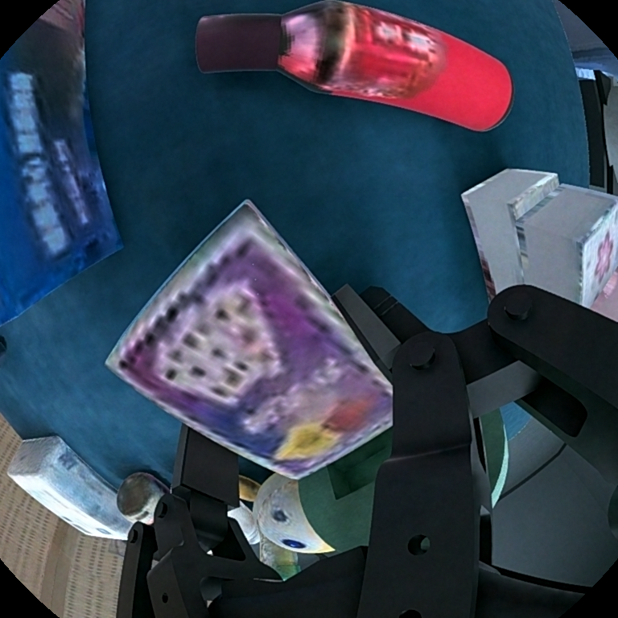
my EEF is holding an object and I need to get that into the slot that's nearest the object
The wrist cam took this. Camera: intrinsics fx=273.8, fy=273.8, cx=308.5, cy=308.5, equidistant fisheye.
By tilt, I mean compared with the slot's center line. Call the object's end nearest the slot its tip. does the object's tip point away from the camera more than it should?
yes

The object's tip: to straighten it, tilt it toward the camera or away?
Toward, by 1.6°.

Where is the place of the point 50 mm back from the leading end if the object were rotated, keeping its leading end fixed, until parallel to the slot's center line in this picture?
(269, 374)

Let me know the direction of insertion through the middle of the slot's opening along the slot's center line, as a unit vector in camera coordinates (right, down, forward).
[0.61, 0.66, 0.44]

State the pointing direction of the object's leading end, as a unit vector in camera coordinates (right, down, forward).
[0.60, 0.66, 0.46]

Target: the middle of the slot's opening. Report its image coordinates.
(387, 448)

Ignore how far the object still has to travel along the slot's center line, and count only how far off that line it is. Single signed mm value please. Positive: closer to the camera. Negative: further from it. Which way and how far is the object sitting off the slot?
-7.3

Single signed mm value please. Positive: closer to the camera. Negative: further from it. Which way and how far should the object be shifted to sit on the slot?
7.3

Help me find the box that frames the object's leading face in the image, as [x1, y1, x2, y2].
[292, 381, 417, 482]

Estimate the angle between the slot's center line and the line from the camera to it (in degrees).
32.2°

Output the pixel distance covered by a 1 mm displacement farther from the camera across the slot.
1.7

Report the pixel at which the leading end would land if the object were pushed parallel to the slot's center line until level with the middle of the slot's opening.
(371, 449)

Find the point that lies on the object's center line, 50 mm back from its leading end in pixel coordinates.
(270, 375)

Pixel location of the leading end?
(349, 434)

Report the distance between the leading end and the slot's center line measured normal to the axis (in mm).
8.7 mm

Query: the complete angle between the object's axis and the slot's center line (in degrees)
1.6°
